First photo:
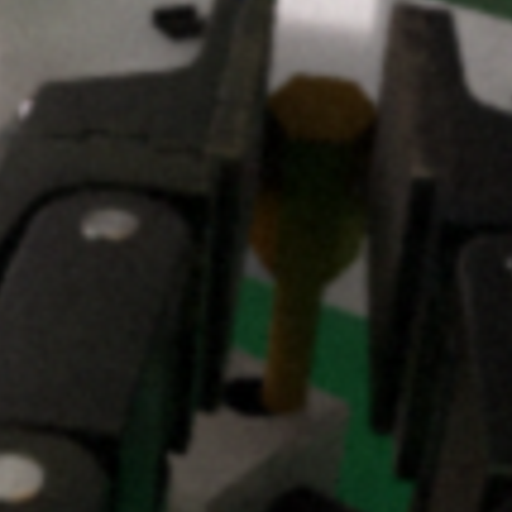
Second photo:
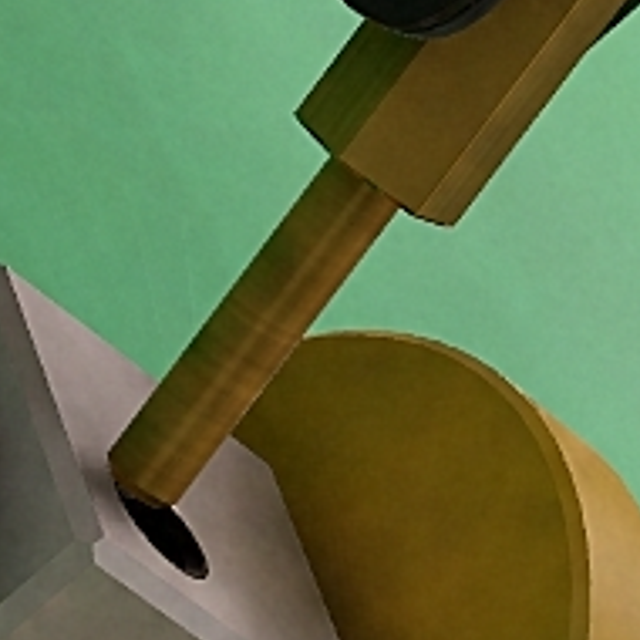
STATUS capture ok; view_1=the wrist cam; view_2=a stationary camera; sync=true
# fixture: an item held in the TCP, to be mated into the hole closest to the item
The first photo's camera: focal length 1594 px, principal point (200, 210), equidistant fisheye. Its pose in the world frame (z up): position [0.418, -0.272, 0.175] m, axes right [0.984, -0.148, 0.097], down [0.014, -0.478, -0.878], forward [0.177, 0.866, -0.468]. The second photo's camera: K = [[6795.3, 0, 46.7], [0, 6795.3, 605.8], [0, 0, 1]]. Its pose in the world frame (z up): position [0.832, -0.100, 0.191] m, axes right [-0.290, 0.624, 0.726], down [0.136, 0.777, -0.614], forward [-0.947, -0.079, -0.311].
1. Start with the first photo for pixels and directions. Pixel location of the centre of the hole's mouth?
(254, 396)
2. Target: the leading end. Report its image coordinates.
(283, 402)
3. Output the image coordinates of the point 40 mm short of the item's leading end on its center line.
(321, 115)
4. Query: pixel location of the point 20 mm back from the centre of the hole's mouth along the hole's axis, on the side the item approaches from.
(276, 240)
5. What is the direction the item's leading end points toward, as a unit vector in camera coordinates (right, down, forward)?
[-0.05, 0.75, 0.66]
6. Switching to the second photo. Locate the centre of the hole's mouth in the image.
(161, 525)
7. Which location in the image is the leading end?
(133, 489)
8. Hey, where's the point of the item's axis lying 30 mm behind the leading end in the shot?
(445, 75)
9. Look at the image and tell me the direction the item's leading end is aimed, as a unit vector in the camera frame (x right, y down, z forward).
[-0.59, 0.78, 0.21]
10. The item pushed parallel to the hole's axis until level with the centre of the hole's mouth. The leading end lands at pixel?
(122, 499)
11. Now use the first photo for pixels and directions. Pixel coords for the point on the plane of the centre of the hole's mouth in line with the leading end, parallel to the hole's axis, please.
(282, 409)
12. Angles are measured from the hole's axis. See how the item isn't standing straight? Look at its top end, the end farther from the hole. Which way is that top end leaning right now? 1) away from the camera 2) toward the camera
2
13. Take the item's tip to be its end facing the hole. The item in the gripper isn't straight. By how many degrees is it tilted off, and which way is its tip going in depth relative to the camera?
14°, tip away from the camera
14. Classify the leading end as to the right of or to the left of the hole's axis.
right
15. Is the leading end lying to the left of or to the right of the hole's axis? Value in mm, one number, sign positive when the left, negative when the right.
-3.3
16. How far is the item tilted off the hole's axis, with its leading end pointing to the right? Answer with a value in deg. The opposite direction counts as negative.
1
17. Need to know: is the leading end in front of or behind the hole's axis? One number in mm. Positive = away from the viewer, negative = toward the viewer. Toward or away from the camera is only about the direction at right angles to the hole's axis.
-1.6
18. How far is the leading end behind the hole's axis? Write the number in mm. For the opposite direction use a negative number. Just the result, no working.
-1.6
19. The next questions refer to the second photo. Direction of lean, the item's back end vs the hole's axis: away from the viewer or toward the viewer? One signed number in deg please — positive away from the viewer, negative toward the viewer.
6
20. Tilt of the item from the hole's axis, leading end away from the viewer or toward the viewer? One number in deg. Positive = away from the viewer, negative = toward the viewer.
-6
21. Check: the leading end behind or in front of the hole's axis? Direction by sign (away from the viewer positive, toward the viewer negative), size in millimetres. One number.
-2.5
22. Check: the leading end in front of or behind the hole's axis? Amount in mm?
in front, 2.5 mm
